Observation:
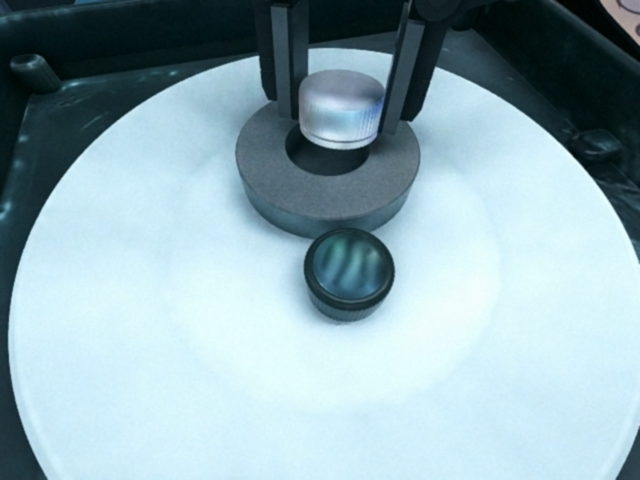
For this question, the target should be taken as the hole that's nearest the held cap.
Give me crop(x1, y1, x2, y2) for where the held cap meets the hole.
crop(270, 40, 460, 230)
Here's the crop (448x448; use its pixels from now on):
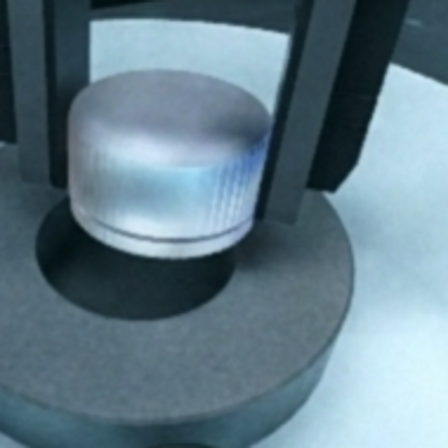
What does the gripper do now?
Swing the held cap's top 10 degrees toward the viewer, pivoting on its leading end. Move the held cap 4.0 mm to the left and 6.4 mm toward the viewer. Then push it straight in.
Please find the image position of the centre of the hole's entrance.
[136, 244]
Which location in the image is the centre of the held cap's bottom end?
[162, 206]
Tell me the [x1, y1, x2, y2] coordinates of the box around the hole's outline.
[35, 178, 238, 320]
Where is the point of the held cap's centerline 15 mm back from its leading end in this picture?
[171, 120]
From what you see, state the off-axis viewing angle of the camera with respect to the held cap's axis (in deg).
61 degrees
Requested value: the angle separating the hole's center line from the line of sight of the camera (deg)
48 degrees
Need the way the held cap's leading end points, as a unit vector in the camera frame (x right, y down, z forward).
[-0.05, 0.65, 0.76]
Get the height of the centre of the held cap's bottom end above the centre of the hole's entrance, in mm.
3.0 mm
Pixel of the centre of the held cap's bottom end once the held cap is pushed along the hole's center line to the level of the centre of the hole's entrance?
[161, 220]
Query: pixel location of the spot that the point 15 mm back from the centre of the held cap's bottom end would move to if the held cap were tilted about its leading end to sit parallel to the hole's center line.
[168, 129]
